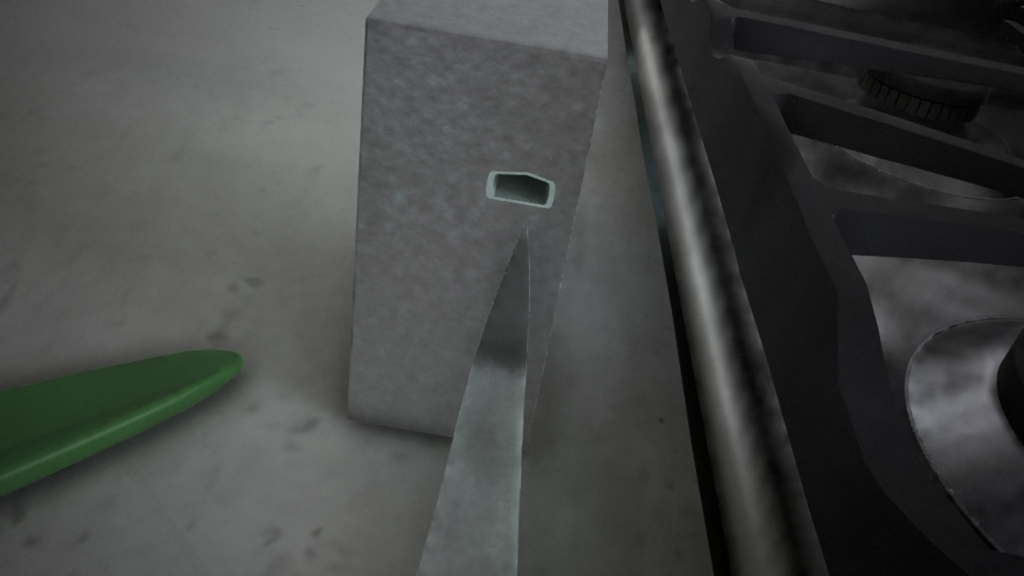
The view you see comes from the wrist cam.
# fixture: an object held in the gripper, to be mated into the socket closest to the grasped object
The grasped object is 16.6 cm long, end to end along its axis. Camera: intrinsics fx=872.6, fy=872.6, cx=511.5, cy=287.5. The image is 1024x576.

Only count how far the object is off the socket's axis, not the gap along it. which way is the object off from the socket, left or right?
right

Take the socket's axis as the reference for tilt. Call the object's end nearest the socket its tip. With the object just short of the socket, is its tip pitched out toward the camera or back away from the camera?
Out toward the camera

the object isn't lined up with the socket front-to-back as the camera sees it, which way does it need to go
back, away from the camera

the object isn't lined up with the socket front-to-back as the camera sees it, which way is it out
forward, toward the camera
